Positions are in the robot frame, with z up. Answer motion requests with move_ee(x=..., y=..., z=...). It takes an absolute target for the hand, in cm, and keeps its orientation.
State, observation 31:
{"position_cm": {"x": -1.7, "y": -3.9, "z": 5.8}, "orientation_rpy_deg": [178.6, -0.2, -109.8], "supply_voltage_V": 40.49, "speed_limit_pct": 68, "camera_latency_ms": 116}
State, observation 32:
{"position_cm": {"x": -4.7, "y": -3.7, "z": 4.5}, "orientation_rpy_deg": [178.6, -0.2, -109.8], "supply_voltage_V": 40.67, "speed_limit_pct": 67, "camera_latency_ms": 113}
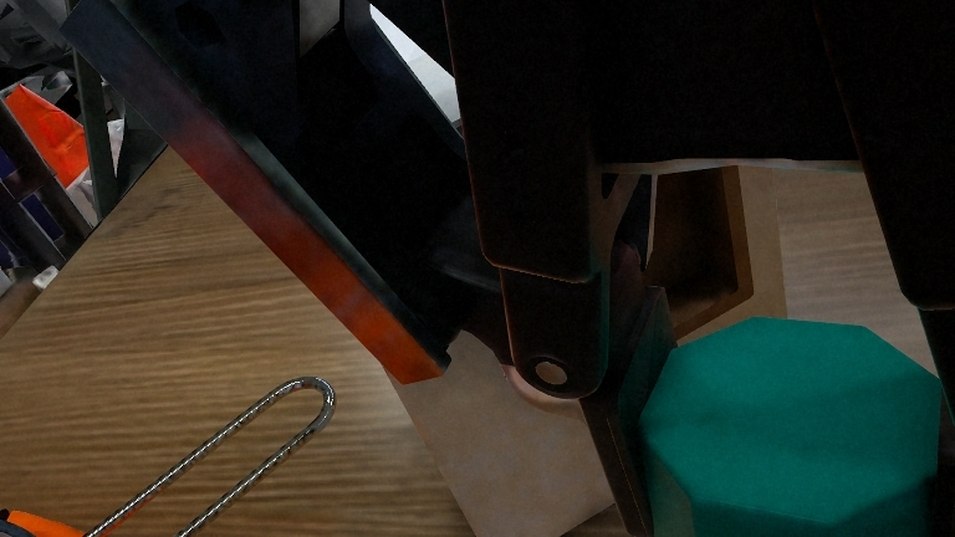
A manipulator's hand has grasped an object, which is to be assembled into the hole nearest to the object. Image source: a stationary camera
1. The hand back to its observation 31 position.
move_ee(x=-1.7, y=-3.9, z=5.8)
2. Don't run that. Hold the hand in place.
move_ee(x=-4.7, y=-3.7, z=4.5)
